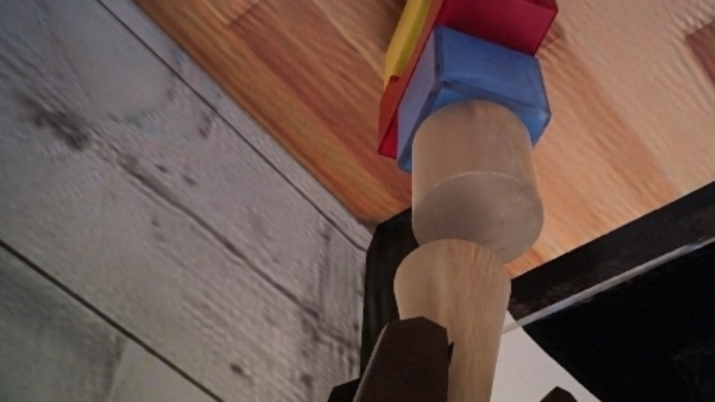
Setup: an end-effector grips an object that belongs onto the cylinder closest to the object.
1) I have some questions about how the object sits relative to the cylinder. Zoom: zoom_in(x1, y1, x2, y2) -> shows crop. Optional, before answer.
zoom_in(230, 52, 580, 402)
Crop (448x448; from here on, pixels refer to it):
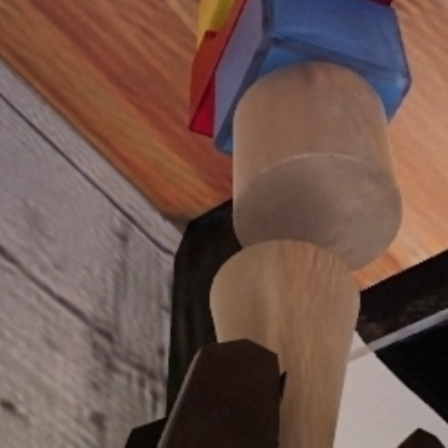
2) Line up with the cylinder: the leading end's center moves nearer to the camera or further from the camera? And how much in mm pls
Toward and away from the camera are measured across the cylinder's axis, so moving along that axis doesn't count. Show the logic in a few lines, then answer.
Leading end at (284, 299), cylinder at (317, 220)
Gap along the axis ≈ 16.1 mm
Pushed straight on, it lands at (281, 234)
Its miss has a component of 10.9 px further from the camera
Scale that way ≈ 4.28 px/mm
Offset = 10.9 / 4.28 = 2.5 mm
Answer: nearer, 2.5 mm
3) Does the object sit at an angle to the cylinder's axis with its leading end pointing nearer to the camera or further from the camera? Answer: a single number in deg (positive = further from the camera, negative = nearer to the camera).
8
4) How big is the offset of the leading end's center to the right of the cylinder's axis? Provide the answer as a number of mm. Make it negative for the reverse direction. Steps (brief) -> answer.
Leading end at (284, 299), cylinder at (317, 220)
Gap along the axis ≈ 16.1 mm
Pushed straight on, it lands at (281, 234)
Its miss has a component of 37.0 px to the left
Scale that way ≈ 5.77 px/mm
Offset = 37.0 / 5.77 = 6.4 mm
Answer: -6.4
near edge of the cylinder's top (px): (313, 153)
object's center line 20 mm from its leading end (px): (284, 381)
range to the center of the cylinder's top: 18.9 cm
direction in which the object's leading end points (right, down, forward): [0.09, -0.53, 0.85]
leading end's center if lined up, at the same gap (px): (323, 285)
